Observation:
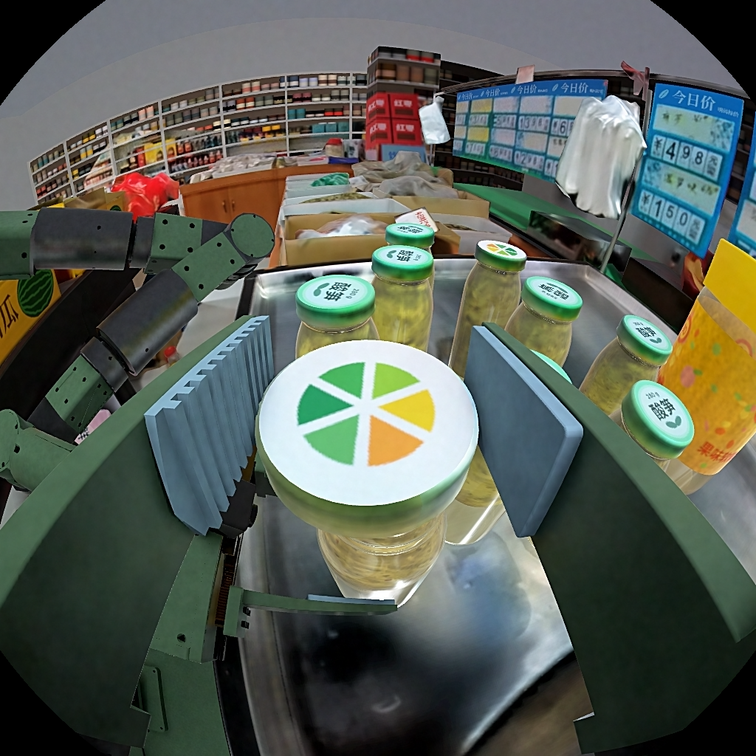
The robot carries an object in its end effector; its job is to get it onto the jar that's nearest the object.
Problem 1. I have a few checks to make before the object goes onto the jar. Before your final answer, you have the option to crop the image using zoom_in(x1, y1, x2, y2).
zoom_in(250, 340, 570, 660)
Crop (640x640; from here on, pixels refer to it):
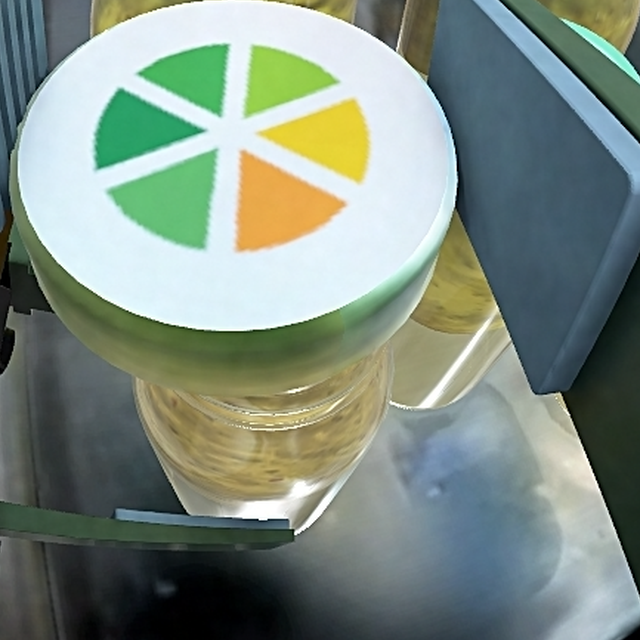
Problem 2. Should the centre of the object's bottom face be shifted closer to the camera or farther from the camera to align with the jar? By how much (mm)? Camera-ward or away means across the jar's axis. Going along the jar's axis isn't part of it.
farther, 8 mm
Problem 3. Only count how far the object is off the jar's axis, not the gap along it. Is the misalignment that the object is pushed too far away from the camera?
No
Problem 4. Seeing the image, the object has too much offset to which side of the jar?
The left
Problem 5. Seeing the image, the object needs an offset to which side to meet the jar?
The right
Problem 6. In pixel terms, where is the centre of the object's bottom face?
[233, 198]
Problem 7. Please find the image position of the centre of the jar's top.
[270, 277]
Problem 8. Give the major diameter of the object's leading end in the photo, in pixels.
412 px
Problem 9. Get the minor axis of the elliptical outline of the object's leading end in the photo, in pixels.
337 px
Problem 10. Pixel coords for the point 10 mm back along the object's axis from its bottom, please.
[232, 147]
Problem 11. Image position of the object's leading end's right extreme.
[438, 203]
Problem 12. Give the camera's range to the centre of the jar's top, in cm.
11.4 cm
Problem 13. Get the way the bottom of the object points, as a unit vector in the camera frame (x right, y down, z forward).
[-0.01, 0.73, 0.68]
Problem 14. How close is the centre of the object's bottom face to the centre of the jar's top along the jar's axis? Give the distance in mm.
34 mm
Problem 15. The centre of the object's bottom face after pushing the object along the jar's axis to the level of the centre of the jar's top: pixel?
[234, 317]
